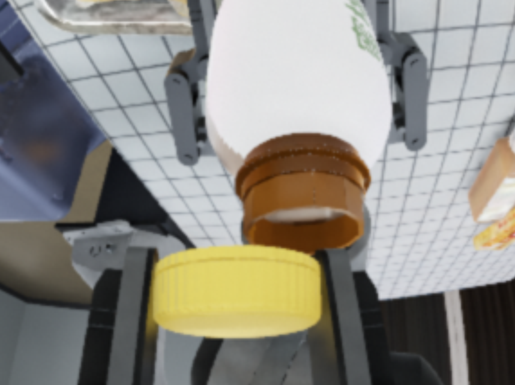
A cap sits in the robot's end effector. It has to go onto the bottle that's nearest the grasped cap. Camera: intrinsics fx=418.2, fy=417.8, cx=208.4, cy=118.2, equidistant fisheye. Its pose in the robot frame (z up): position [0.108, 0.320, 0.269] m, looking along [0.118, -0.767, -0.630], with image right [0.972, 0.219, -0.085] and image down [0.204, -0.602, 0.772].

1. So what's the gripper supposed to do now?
Tilt the cap's rear end 3° left, pivoting on its leading end. Move the cap 17 mm right and 10 mm away from the camera. Then push it straight on.

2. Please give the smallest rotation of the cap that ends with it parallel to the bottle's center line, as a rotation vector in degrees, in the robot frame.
[-1, -4, 0]

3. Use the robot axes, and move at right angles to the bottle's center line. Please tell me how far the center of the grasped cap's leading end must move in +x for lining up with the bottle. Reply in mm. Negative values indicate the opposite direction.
20

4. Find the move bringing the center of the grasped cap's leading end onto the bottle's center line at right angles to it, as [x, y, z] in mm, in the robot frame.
[19.6, -3.4, 0.0]
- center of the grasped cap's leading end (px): [237, 272]
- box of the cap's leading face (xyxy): [154, 244, 319, 292]
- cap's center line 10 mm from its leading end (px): [236, 312]
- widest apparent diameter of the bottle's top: 121 px
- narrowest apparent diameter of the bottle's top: 49 px
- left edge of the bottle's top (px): [243, 234]
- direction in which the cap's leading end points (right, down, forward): [0.03, -0.79, 0.61]
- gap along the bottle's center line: 15 mm
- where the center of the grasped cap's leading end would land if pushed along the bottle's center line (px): [240, 219]
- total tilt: 4°
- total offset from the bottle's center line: 20 mm
